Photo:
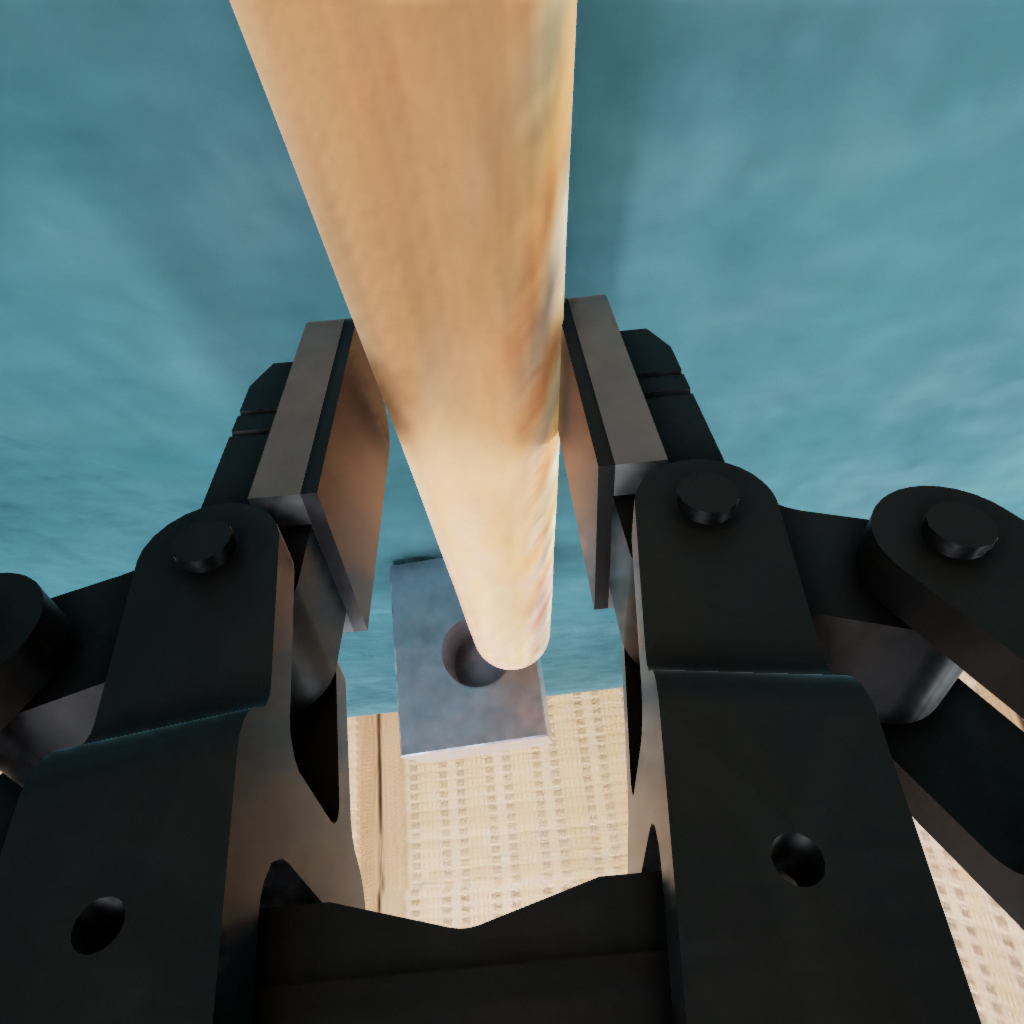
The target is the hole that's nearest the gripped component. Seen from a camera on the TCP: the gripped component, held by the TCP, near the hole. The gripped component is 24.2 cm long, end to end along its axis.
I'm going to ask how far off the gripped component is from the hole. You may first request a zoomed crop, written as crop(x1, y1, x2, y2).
crop(380, 500, 650, 770)
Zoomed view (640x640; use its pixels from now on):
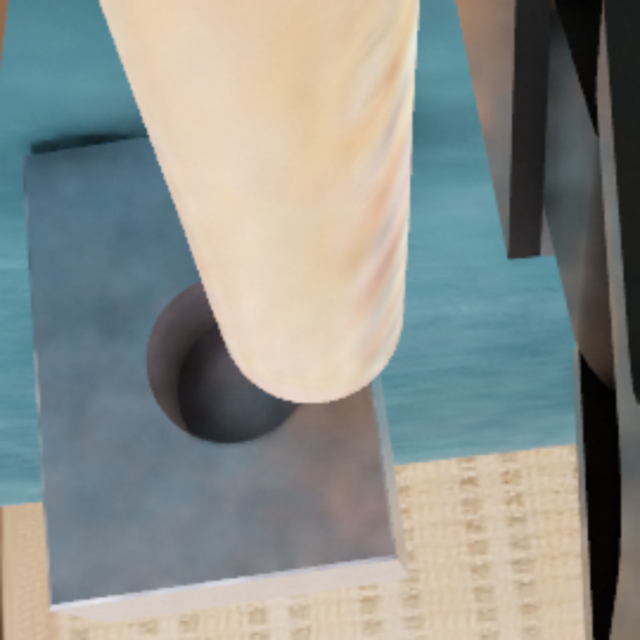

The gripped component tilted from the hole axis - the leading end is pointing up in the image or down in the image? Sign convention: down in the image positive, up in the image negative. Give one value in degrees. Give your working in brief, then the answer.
Leading end at (312, 313)
50 mm back along its center line: (294, 205)
If it were straight, that would be at (266, 216)
The difference has a component of 11.2 px up in the image
At about 8.4 px/mm, that's 11.2 / 8.4 = 1.3 mm
Its rear end leans asin(1.3 / 50) = 1° that way, so its leading end points down in the image
Final answer: +1

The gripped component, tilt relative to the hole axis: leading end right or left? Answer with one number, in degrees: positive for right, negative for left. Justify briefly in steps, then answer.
Leading end at (312, 313)
50 mm back along its center line: (294, 205)
If it were straight, that would be at (266, 216)
The difference has a component of 27.3 px right
At about 8.63 px/mm, that's 27.3 / 8.63 = 3.2 mm
Its rear end leans asin(3.2 / 50) = 4° that way, so its leading end points left
Final answer: -4
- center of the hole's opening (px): (230, 355)
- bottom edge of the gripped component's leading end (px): (312, 405)
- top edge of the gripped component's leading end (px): (312, 226)

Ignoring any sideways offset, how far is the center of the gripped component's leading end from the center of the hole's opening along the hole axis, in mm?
Hard to tell when looking along the axis: about 23 to 51 mm. A look from the side would settle it.
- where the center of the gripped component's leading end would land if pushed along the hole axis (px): (332, 356)
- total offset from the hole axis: 16.5 mm
